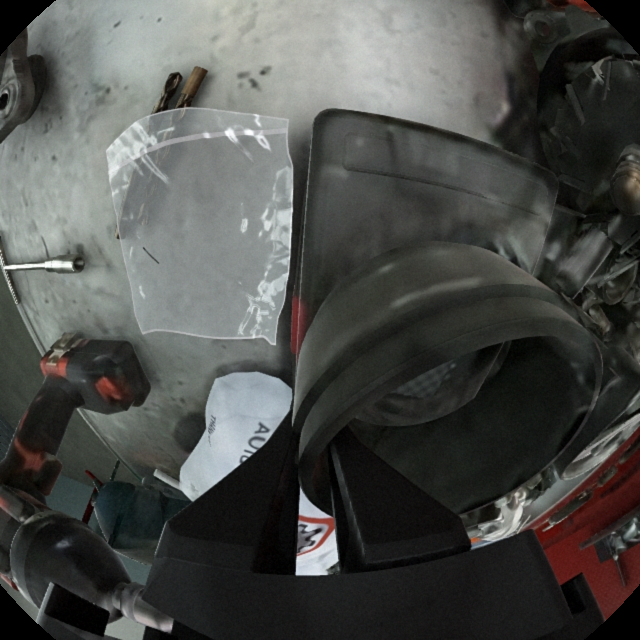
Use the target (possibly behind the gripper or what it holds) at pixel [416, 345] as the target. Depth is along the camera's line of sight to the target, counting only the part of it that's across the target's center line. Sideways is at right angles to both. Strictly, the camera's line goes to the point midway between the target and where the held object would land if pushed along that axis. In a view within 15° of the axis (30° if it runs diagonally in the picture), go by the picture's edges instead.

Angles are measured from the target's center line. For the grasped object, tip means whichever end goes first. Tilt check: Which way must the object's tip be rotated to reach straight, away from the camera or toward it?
The tip must be rotated 3° toward the camera.
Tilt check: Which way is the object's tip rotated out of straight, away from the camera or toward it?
The tip is rotated 3° away from the camera.
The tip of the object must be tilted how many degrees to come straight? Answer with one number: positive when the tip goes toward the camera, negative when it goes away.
+3°
